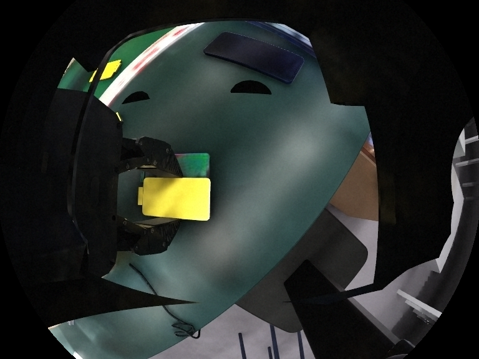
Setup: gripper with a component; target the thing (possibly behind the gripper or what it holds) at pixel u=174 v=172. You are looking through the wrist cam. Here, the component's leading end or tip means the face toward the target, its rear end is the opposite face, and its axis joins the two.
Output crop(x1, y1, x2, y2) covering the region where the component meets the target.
crop(130, 130, 280, 280)
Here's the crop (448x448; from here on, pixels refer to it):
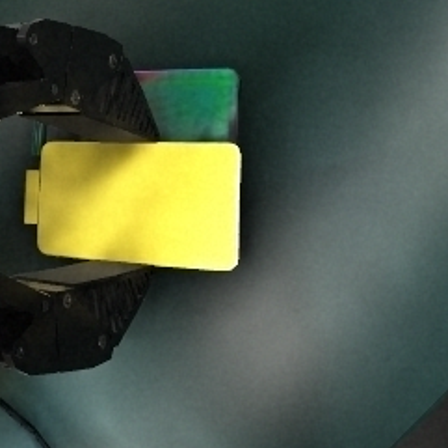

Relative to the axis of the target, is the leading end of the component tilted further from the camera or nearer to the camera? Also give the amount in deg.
nearer, 1°

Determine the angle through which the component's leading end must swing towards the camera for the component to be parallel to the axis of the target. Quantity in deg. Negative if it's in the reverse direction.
-1

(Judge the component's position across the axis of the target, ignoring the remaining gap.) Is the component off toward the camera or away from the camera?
toward the camera

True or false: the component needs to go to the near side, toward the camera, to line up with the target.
False
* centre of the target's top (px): [133, 126]
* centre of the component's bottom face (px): [130, 202]
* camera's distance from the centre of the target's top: 22.3 cm
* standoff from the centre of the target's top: 5.8 mm
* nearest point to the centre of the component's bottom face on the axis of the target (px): [127, 125]
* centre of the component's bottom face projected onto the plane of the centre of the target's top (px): [136, 202]
